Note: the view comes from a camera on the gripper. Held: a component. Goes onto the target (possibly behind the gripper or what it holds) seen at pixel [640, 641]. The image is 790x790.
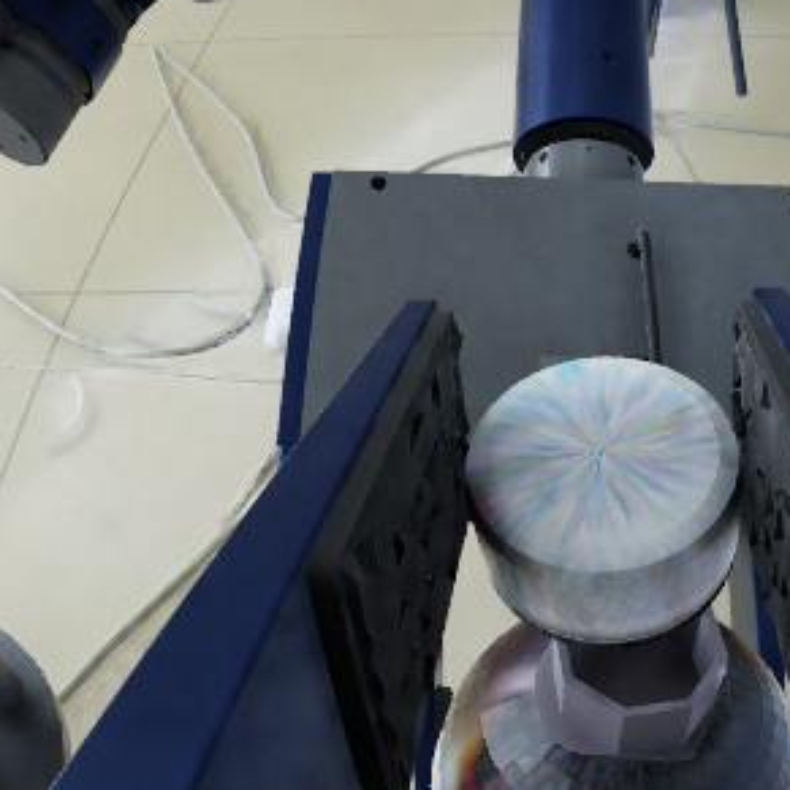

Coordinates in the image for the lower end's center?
(609, 536)

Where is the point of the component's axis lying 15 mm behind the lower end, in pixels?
(601, 468)

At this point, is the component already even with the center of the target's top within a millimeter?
no

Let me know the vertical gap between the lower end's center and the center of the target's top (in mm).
27 mm

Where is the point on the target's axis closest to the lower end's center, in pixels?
(659, 534)

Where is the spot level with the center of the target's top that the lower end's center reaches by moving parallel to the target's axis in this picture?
(597, 643)

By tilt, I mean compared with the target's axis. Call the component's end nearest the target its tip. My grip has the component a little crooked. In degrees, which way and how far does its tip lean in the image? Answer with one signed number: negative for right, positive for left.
-6.1°

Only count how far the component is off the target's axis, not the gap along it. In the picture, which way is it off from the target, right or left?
left

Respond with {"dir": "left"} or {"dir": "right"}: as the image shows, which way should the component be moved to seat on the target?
{"dir": "right"}

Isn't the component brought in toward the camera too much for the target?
Yes

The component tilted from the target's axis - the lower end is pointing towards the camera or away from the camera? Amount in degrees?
away, 6.7 degrees

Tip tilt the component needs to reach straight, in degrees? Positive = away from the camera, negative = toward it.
-6.7°
